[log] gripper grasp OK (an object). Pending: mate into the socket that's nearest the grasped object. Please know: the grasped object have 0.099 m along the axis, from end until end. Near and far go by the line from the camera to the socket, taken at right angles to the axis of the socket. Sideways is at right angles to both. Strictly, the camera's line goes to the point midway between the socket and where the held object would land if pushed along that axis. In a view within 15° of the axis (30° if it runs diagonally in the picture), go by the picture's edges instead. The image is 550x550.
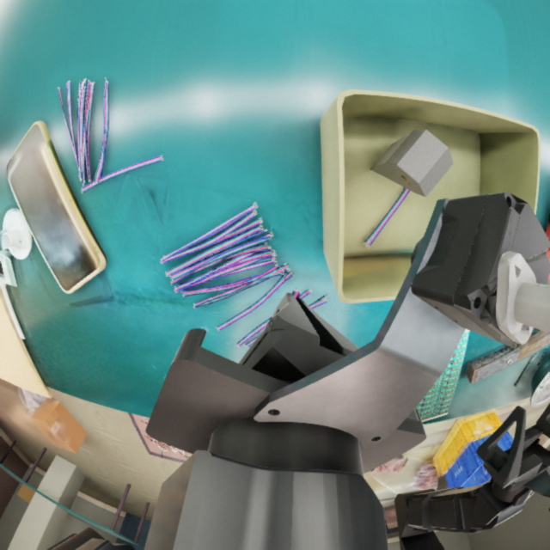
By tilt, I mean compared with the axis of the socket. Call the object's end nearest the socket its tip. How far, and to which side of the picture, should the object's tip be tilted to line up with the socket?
10.3° to the right
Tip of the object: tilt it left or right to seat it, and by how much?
Right by 10.3°
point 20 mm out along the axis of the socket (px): (384,204)
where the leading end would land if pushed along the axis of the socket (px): (399,175)
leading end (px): (298,289)
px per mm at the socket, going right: 1.7
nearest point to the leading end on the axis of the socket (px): (302,295)
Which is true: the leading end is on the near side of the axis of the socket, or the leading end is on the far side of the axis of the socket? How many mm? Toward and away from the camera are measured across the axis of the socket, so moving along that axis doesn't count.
Can't tell exactly from this view: somewhere between 2 mm to the near side and 9 mm to the far side. A closer look or another angle would help.
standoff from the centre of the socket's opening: 95 mm
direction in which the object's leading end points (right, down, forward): [0.50, -0.84, -0.21]
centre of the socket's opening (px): (405,179)
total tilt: 12.5°
